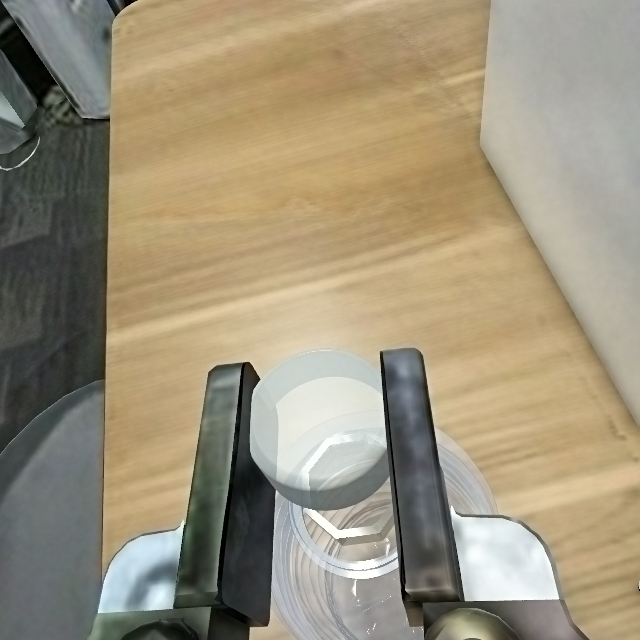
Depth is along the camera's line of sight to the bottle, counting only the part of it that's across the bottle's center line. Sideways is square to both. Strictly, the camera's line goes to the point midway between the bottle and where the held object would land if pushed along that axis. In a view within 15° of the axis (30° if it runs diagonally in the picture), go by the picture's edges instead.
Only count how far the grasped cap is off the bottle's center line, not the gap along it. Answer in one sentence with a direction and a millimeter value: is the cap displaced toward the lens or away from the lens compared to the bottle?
It is displaced 5.8 mm away from the lens.
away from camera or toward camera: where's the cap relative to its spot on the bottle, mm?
away from camera, 5.8 mm
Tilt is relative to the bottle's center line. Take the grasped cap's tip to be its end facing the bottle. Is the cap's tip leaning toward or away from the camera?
It's leaning toward the camera.
